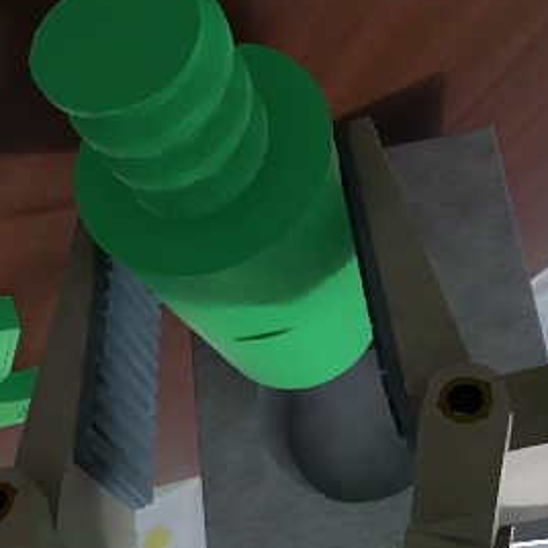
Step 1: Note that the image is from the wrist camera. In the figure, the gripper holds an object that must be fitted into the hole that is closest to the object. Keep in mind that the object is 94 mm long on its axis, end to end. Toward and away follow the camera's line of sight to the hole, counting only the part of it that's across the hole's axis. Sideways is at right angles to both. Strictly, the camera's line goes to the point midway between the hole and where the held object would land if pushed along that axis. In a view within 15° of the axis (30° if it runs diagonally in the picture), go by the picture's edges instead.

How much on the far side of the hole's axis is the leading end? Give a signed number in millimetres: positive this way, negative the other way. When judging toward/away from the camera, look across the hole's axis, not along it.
27
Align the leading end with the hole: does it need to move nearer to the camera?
yes
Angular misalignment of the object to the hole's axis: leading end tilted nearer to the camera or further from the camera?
nearer
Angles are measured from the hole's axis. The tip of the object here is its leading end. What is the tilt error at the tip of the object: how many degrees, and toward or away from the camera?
3° toward the camera
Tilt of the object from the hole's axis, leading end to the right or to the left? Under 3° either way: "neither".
neither
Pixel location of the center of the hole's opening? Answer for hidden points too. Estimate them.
[353, 399]
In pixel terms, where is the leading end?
[295, 305]
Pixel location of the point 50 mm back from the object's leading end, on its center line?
[232, 206]
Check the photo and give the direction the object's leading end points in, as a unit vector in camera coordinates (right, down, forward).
[0.21, 0.32, 0.92]
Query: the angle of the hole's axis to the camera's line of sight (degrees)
12°
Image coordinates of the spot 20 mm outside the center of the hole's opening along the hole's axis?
[344, 381]
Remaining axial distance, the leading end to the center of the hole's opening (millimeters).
Unclear when looking along the axis: roughly 0 to 7 mm. A look from the side would settle it.
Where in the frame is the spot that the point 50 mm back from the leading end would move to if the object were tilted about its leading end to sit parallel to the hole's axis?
[243, 216]
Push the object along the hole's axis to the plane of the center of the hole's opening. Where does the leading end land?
[297, 308]
